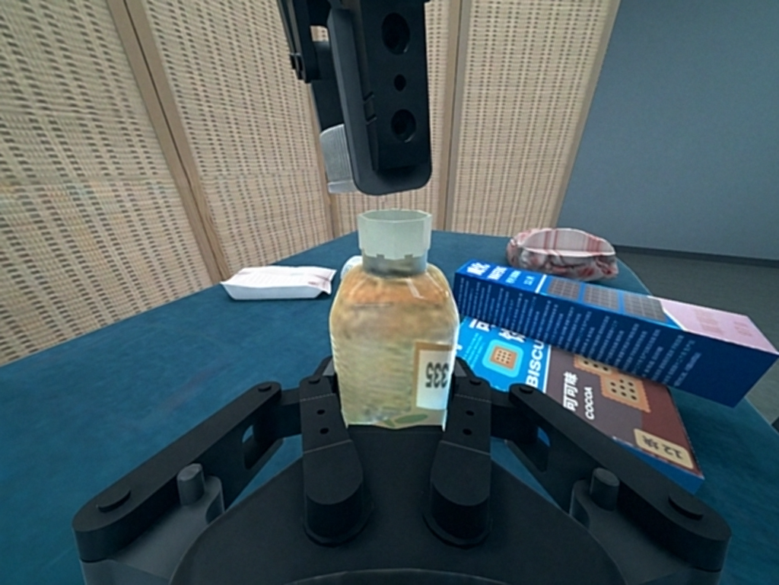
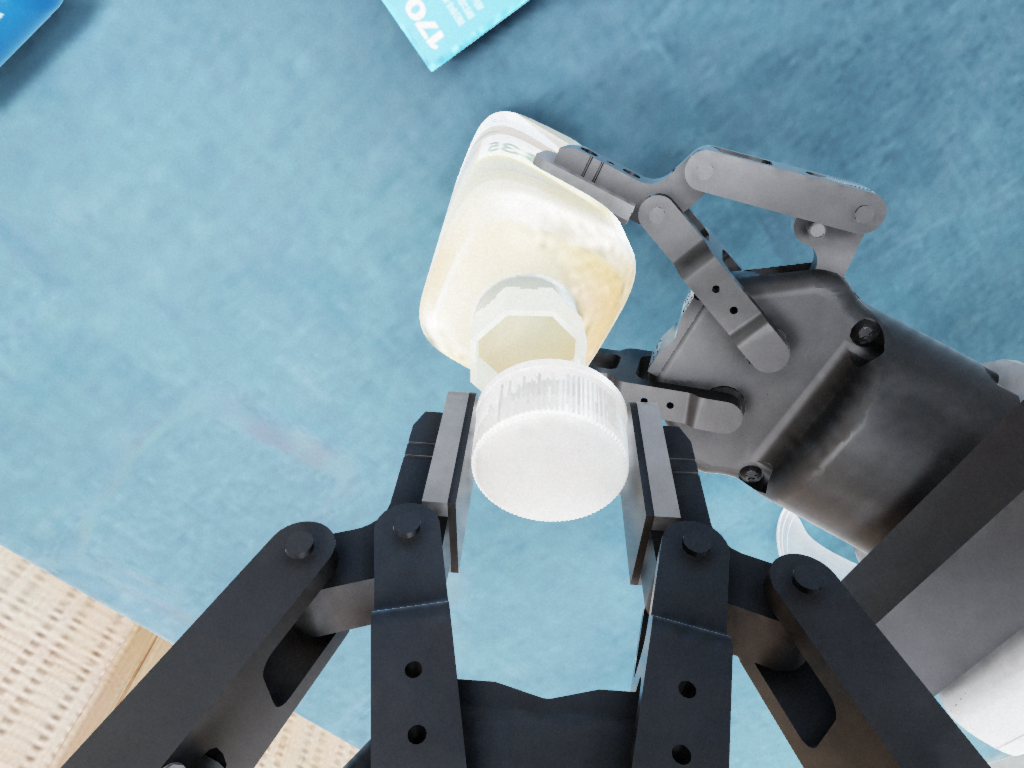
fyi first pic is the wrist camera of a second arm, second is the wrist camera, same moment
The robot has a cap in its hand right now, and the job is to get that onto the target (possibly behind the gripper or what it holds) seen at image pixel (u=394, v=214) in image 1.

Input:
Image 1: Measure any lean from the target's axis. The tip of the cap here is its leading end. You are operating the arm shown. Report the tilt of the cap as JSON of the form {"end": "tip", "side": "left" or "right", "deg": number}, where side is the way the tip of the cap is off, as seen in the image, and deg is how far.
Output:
{"end": "tip", "side": "right", "deg": 8}

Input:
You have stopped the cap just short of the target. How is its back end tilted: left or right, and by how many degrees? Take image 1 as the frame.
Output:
Left, 8°

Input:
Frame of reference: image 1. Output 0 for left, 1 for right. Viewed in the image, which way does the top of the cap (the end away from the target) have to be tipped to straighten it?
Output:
1

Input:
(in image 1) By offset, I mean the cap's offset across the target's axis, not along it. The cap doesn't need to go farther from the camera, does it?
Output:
Yes, it does.

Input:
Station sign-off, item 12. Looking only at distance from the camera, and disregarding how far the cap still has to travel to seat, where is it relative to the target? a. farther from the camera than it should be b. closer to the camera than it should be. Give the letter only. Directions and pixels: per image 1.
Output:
b

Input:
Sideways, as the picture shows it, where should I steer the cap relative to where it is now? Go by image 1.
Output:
Further right

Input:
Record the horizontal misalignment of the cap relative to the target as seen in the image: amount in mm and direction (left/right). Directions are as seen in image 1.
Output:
6.0 mm left

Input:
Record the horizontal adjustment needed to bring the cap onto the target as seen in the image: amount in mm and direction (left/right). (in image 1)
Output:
6.0 mm right
